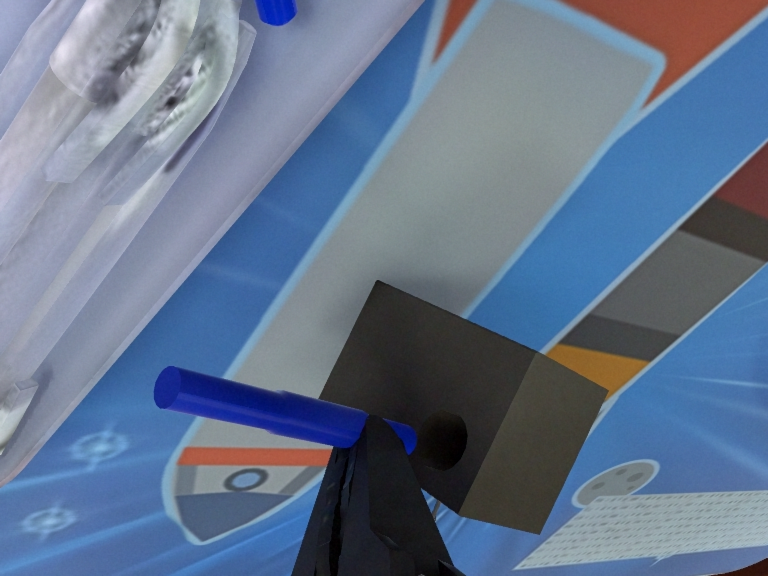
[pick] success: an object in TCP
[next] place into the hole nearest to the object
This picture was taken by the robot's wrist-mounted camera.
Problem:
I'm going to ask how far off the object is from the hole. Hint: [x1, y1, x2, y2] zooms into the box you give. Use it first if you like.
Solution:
[280, 326, 530, 576]
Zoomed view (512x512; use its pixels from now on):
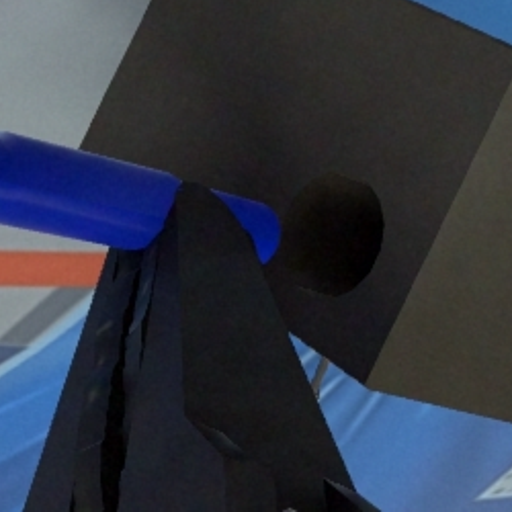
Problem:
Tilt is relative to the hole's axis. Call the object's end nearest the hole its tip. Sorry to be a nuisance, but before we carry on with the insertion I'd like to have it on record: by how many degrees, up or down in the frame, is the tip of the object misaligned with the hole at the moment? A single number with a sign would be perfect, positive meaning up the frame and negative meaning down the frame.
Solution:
+3°
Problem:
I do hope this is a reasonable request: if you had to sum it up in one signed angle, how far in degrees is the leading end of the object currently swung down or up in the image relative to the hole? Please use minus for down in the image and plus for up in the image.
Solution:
+3°
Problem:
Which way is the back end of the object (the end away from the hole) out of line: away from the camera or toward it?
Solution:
Toward it
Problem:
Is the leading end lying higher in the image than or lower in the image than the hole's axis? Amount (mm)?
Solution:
Lower, 2.3 mm
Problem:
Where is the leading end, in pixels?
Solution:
[261, 236]
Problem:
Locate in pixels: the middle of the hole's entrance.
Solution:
[331, 233]
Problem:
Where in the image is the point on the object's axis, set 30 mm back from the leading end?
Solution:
[36, 185]
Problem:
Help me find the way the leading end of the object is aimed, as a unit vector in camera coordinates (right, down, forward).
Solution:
[0.63, 0.28, 0.73]
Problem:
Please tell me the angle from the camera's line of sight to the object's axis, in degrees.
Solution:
38°
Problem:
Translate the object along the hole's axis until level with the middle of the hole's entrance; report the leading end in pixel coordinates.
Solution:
[326, 257]
